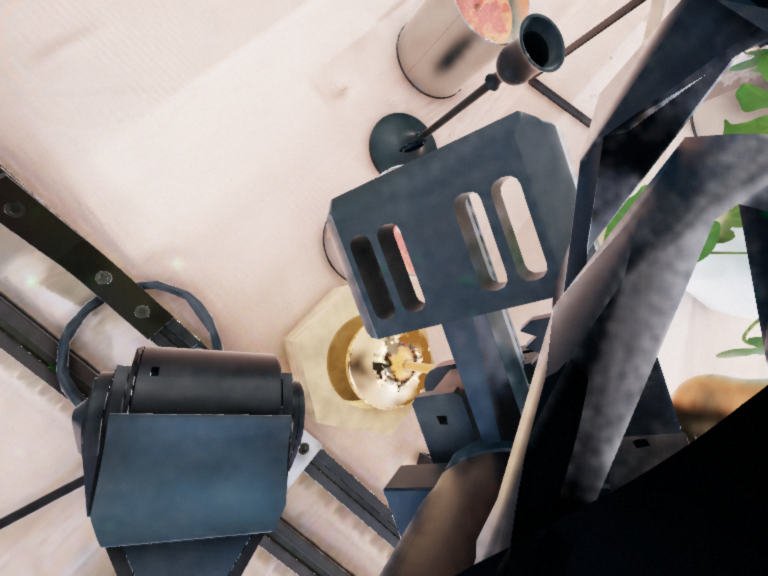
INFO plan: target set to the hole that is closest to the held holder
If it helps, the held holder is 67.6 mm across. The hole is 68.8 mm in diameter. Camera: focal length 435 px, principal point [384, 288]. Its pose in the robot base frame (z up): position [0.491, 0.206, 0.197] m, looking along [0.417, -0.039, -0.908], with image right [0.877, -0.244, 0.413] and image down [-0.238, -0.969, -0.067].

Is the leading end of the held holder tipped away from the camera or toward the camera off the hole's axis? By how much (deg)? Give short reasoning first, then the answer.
Leading end at [388, 362]
50 mm back along its center line: [421, 367]
If it were straight, that would be at [422, 369]
The difference has a component of 0.5 px toward the camera
At about 1.37 px/mm, that's 0.5 / 1.37 = 0.4 mm
Its tail end leans asin(0.4 / 50) = 0° that way
=> 0 degrees
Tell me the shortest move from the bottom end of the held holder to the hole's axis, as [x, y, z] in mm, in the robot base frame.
[-12.0, 5.2, 0.0]
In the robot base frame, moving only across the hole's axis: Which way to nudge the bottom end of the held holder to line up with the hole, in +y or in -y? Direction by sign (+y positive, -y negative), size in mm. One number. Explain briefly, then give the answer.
Move down in the image ≈ 1.1 mm, along [-0.48, -0.88, 0.00]
Move away from the camera ≈ -13.1 mm, along [0.88, -0.48, 0.00]
y: 1.1 × -0.88 + -13.1 × -0.48 = 5.3 mm
=> +5.3
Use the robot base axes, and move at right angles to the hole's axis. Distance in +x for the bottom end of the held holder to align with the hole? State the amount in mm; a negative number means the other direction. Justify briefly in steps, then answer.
Move down in the image ≈ 1.1 mm, along [-0.48, -0.88, 0.00]
Move away from the camera ≈ -13.1 mm, along [0.88, -0.48, 0.00]
x: 1.1 × -0.48 + -13.1 × 0.88 = -12.1 mm
=> -12.1
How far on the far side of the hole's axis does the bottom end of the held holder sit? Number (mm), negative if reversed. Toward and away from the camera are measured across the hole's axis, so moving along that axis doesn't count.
+13.1
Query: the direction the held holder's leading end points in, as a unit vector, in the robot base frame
[0.00, -0.02, -1.00]
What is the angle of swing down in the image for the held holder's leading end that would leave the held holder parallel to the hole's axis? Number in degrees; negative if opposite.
-1
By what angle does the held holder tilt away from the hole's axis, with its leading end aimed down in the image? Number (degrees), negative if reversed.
+1
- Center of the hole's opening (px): [372, 360]
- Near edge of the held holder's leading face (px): [346, 353]
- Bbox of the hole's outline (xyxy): [326, 313, 413, 408]
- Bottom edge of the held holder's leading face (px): [379, 408]
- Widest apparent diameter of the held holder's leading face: 93 px
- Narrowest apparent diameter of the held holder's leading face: 83 px
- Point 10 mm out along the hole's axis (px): [377, 361]
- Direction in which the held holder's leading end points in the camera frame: [-0.41, 0.08, 0.91]
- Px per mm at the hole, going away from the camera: 1.3
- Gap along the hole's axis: 0.8 mm
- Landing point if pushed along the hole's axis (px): [388, 362]
